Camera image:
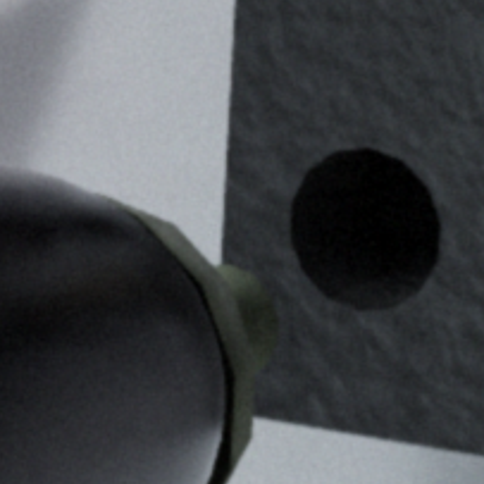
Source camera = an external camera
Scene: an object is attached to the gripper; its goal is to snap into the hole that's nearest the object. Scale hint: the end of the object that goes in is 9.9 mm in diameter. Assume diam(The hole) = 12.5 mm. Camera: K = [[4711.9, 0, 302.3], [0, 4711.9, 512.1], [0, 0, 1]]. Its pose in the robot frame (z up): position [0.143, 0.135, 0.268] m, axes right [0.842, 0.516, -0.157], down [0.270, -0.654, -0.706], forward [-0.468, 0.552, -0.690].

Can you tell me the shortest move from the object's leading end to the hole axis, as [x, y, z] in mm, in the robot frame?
[-0.4, 1.5, 2.4]
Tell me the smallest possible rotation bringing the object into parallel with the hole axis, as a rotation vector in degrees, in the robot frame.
[-1, 0, 1]
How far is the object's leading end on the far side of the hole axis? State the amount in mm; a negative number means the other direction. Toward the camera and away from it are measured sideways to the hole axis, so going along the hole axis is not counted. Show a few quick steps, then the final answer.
Leading end at [226, 322], hole at [364, 230]
Gap along the axis ≈ 23.0 mm
Pushed straight in, it lands at [364, 268]
Its miss has a component of 14.0 px farther from the camera
Scale that way ≈ 11.97 px/mm
Offset = 14.0 / 11.97 = 1.2 mm
Answer: 1.2
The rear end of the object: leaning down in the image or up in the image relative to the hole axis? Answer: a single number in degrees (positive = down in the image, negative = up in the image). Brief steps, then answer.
Leading end at [226, 322]
20 mm back along its center line: [88, 380]
If it were straight, that would be at [92, 375]
The difference has a component of 3.8 px down in the image
At about 15.01 px/mm, that's 3.8 / 15.01 = 0.3 mm
Its rear end leans asin(0.3 / 20) = 1° that way, so its leading end points up in the image
Answer: 1
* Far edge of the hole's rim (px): [295, 256]
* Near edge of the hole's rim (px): [434, 202]
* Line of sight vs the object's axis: 30°
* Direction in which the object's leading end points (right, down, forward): [0.45, -0.23, 0.87]
